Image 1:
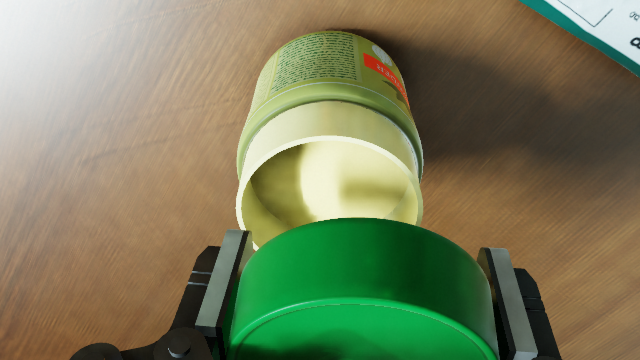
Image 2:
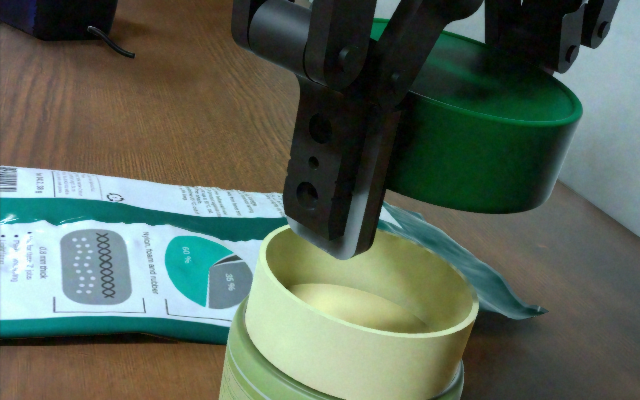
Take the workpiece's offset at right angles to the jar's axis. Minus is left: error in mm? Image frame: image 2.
4.8 mm

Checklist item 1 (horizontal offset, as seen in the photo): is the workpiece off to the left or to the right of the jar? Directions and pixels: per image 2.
Right

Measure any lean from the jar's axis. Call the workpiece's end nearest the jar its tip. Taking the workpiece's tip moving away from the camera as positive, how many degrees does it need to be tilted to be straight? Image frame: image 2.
-5°

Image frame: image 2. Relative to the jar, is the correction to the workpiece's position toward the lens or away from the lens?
Toward the lens

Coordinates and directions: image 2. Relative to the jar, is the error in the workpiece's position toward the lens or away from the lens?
Away from the lens

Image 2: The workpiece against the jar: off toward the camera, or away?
away

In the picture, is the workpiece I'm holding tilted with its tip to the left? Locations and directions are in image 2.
Yes

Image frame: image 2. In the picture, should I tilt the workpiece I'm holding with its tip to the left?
No
